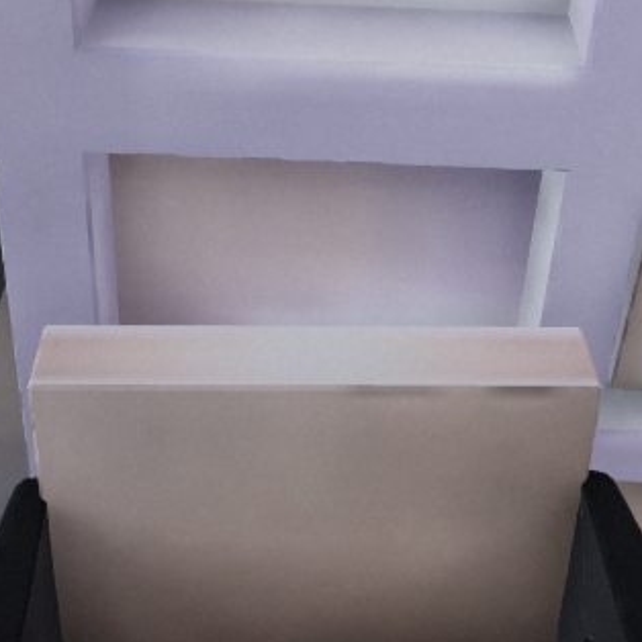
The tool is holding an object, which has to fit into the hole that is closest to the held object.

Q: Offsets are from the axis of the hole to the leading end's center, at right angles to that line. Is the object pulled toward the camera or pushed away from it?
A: pulled
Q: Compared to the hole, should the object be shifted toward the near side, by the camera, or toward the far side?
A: Toward the far side, 2.4 mm.
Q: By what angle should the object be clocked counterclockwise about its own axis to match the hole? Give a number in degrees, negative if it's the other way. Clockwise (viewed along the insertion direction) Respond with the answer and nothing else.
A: -1
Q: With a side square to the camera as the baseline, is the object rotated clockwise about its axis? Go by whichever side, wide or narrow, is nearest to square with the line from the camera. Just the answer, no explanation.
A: yes
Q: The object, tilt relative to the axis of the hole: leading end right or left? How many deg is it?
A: left, 2 deg
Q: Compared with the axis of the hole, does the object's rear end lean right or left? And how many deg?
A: right, 2 deg
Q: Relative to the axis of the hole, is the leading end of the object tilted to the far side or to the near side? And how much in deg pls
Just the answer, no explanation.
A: far side, 4 deg
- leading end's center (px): (311, 470)
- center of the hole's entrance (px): (320, 300)
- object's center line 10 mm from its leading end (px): (312, 539)
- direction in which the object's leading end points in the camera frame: [-0.02, -0.51, 0.86]
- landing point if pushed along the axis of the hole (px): (316, 285)
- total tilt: 5 deg
